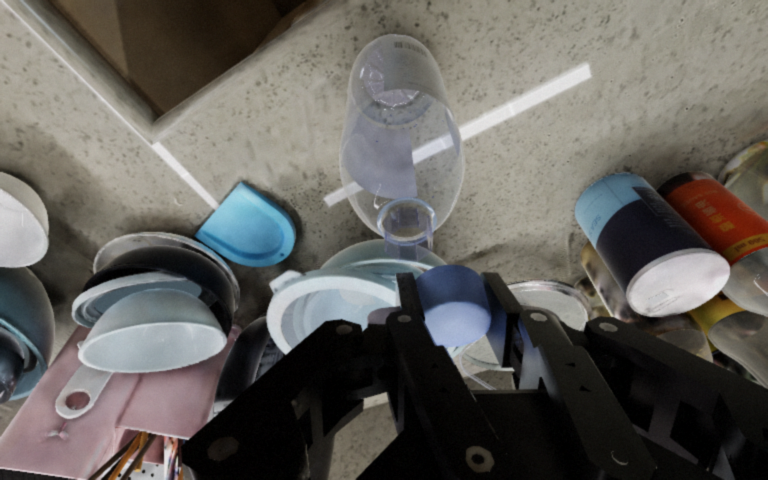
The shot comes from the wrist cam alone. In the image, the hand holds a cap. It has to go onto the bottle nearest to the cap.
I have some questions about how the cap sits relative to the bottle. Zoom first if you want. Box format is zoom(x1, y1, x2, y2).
zoom(340, 190, 500, 350)
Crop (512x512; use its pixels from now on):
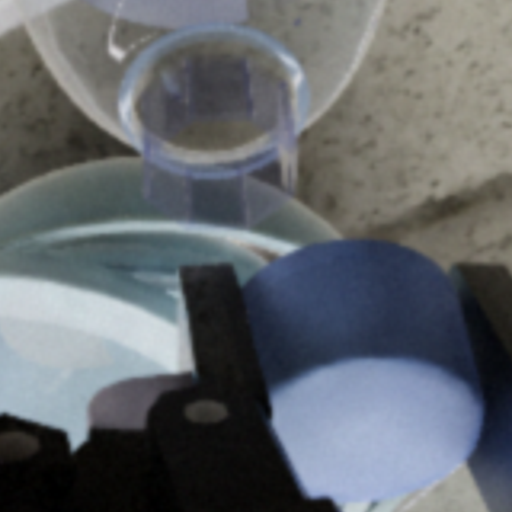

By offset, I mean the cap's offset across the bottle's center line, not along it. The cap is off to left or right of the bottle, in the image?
Right

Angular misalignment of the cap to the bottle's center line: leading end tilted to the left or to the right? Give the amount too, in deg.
Left, 0.1°

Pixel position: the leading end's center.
[342, 320]

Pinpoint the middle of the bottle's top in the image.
[219, 174]

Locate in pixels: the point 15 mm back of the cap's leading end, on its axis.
[359, 411]

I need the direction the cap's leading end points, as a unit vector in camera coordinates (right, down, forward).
[-0.01, -0.65, 0.76]

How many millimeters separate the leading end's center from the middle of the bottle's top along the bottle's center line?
31.5 mm

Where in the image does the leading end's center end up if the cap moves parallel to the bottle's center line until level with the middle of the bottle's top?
[315, 165]
